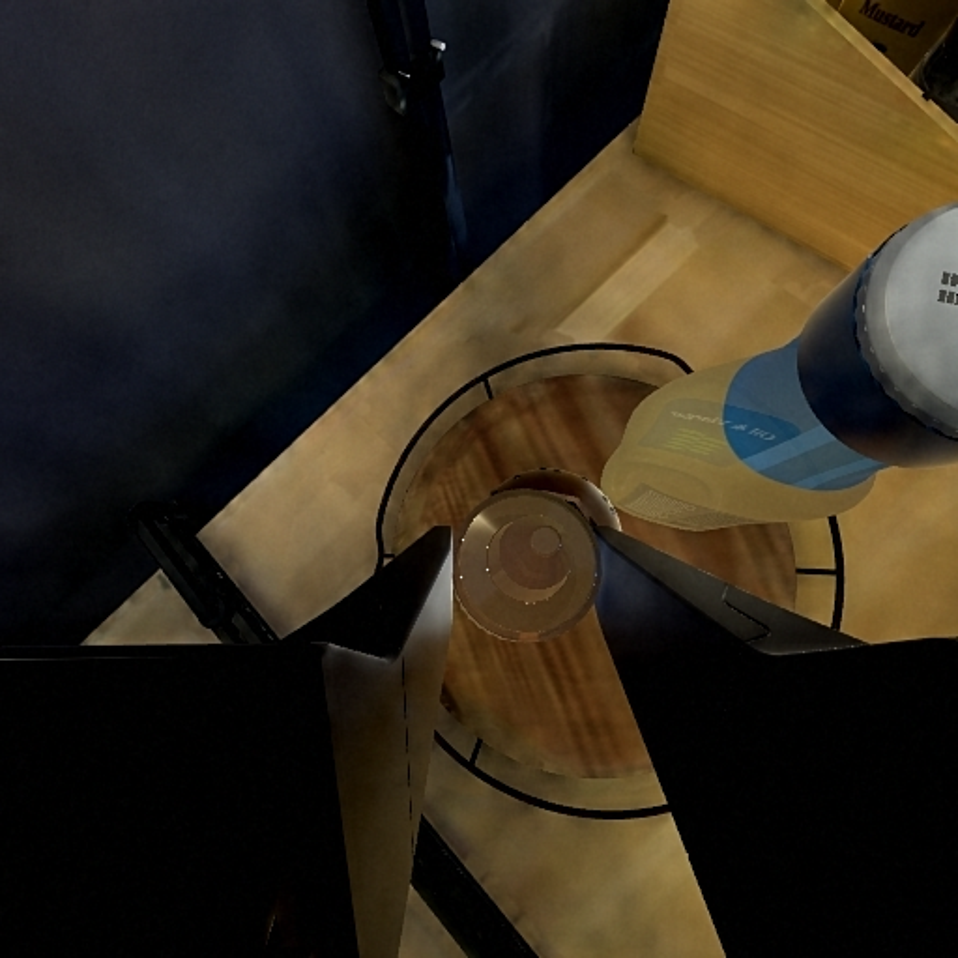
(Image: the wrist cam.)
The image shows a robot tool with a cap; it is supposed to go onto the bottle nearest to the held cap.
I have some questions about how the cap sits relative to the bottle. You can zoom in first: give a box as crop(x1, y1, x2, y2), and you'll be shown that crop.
crop(360, 450, 610, 700)
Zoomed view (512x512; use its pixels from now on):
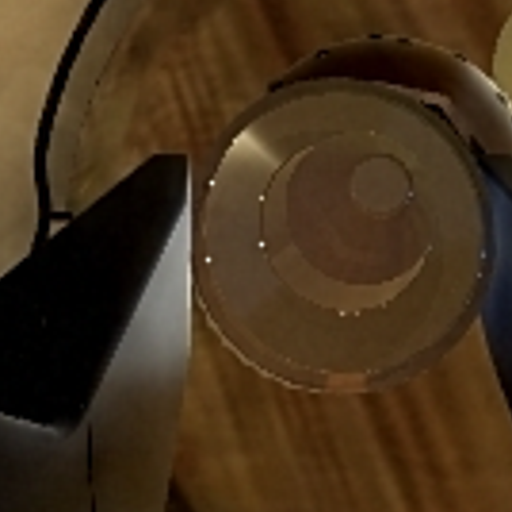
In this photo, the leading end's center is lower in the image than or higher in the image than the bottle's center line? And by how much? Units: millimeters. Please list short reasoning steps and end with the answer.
Leading end at (325,247), bottle at (392,175)
Gap along the axis ≈ 18.9 mm
Pushed straight on, it lands at (328,243)
Its miss has a component of 67.7 px toward the bottom of the picture
Scale that way ≈ 7.85 px/mm
Offset = 67.7 / 7.85 = 8.6 mm
So: lower, 8.6 mm
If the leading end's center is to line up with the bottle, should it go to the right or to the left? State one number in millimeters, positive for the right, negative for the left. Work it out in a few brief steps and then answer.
Leading end at (325,247), bottle at (392,175)
Gap along the axis ≈ 18.9 mm
Pushed straight on, it lands at (328,243)
Its miss has a component of 64.9 px to the left
Scale that way ≈ 7.75 px/mm
Offset = 64.9 / 7.75 = 8.4 mm
So: 8.4
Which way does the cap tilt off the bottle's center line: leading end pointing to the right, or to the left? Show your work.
Leading end at (325,247)
30 mm back along its center line: (363,203)
If it were straight, that would be at (315,256)
The difference has a component of 48.8 px to the right
At about 12.22 px/mm, that's 48.8 / 12.22 = 4.0 mm
Its top leans asin(4.0 / 30) = 8° that way, so its leading end points to the left
So: left
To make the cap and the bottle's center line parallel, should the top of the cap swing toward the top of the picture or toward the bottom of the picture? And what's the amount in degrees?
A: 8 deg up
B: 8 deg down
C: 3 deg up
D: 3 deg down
B
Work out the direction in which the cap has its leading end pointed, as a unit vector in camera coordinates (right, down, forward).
[-0.03, 0.30, 0.95]
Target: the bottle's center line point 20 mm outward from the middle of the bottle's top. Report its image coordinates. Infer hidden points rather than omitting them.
(399,167)
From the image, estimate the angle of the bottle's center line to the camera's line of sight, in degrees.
3 deg
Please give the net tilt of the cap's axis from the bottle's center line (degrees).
11 deg
